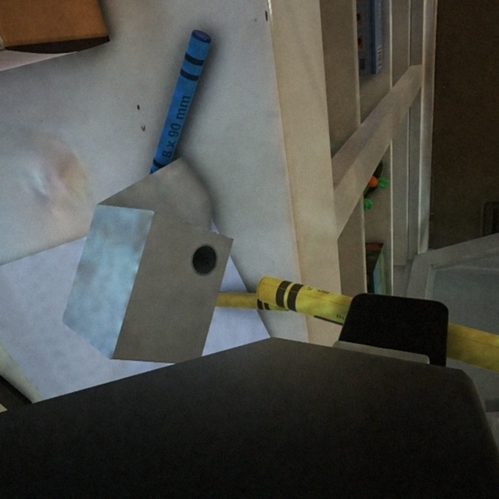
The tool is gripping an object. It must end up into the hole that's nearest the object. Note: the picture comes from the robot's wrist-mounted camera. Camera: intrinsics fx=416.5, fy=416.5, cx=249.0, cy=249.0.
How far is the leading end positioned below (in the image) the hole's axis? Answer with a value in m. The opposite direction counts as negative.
0.004

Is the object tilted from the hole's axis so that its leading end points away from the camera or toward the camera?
Toward

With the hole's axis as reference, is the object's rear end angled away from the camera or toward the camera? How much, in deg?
Away, 13°

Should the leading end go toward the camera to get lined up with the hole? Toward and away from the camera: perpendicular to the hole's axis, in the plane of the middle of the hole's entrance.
Yes

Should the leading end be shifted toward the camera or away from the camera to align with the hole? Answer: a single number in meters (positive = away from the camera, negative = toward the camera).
-0.012
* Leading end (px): [263, 288]
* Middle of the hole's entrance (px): [204, 259]
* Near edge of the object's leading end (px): [256, 286]
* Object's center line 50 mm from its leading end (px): [434, 336]
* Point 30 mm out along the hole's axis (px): [269, 275]
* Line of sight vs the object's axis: 58°
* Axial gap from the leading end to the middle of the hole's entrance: 0.017 m
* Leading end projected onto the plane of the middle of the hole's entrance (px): [228, 278]
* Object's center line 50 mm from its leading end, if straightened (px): [418, 332]
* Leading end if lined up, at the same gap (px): [239, 268]
